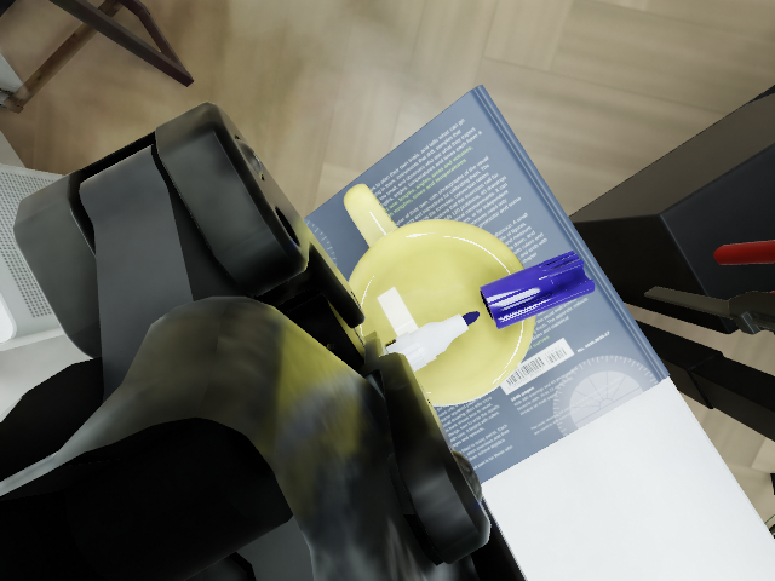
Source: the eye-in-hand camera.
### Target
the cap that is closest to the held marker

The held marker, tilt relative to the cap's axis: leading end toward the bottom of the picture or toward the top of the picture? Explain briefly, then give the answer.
Leading end at [479, 312]
30 mm back along its center line: [413, 349]
If it were straight, that would be at [410, 340]
The difference has a component of 10.0 px toward the bottom of the picture
At about 2.52 px/mm, that's 10.0 / 2.52 = 4.0 mm
Its back end leans asin(4.0 / 30) = 8° that way, so its leading end points toward the top of the picture
So: up

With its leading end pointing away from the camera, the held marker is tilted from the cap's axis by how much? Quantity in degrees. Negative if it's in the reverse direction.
9

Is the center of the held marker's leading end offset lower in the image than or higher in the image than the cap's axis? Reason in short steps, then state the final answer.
Leading end at [479, 312], cap at [486, 304]
Gap along the axis ≈ 4.0 mm
Pushed straight in, it lands at [489, 308]
Its miss has a component of 5.0 px toward the bottom of the picture
Scale that way ≈ 2.52 px/mm
Offset = 5.0 / 2.52 = 2.0 mm
So: lower

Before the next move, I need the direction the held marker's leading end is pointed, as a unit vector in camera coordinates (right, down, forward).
[0.87, -0.49, 0.02]

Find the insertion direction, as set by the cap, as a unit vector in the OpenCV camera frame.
[0.91, -0.39, -0.16]

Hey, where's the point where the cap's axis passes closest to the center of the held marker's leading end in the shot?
[476, 308]
